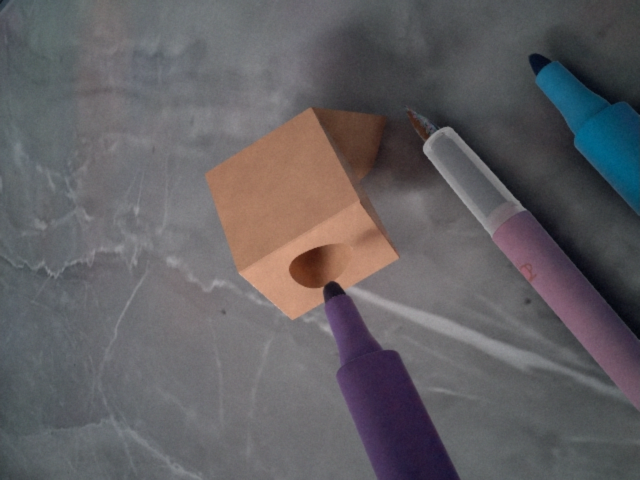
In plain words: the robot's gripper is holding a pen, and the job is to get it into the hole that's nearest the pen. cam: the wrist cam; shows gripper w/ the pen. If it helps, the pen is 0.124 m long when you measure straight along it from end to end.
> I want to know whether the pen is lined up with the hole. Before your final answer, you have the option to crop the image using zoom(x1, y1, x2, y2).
zoom(170, 180, 470, 480)
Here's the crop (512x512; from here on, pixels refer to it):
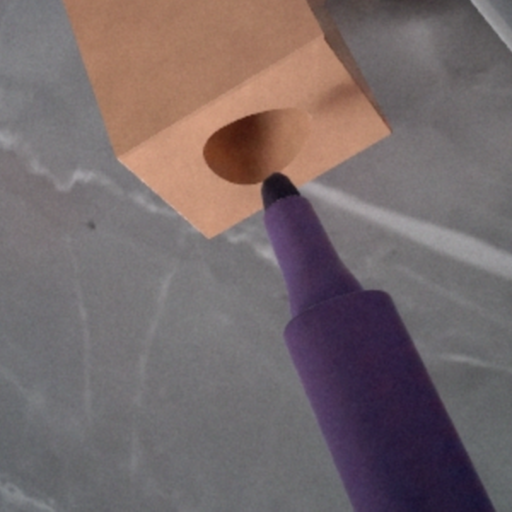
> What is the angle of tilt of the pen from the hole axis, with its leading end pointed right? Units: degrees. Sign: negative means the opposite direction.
0
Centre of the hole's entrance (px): (258, 146)
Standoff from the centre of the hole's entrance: 9 mm
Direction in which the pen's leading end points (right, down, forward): [-0.33, -0.72, 0.62]
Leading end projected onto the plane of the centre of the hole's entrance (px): (251, 126)
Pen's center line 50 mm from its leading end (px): (410, 484)
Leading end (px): (271, 173)
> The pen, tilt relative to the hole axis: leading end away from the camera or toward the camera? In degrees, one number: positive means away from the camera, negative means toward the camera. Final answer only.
0
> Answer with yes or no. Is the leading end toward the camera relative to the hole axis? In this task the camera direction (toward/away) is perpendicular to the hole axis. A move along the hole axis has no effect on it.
Yes
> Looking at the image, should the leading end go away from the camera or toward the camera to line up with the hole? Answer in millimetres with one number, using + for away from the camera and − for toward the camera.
5
